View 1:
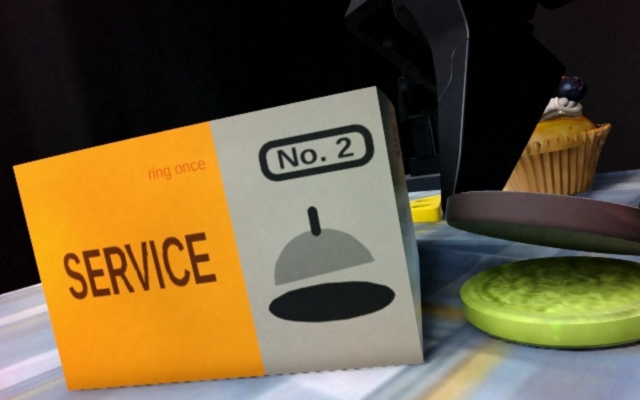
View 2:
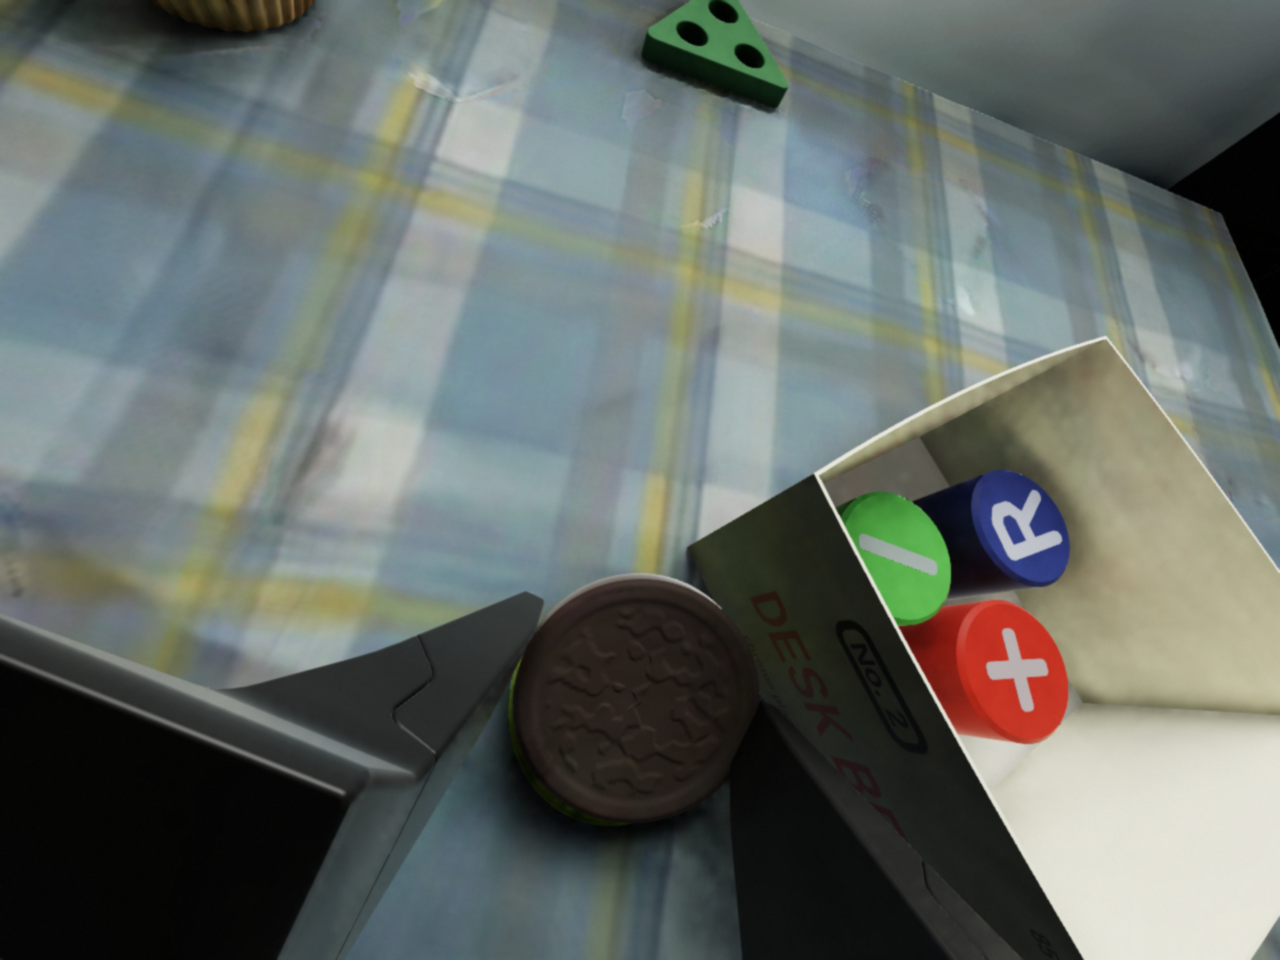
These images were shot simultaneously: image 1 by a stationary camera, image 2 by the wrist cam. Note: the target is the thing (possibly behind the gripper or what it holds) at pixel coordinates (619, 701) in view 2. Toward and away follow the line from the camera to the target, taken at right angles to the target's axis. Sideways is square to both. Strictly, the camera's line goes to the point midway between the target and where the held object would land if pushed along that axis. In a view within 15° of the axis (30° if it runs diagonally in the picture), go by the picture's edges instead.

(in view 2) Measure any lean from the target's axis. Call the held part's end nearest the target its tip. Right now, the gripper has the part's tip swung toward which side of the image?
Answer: Right
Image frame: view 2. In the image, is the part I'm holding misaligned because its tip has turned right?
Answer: Yes
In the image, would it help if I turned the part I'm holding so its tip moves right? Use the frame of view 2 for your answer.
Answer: No
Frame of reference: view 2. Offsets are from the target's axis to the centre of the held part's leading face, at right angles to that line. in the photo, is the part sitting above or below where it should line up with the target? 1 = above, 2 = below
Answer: 1
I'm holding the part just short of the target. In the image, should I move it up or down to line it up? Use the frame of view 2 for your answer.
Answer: down
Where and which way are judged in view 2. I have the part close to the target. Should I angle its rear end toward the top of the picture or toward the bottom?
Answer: Top
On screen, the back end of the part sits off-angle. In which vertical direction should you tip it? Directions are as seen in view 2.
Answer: Up
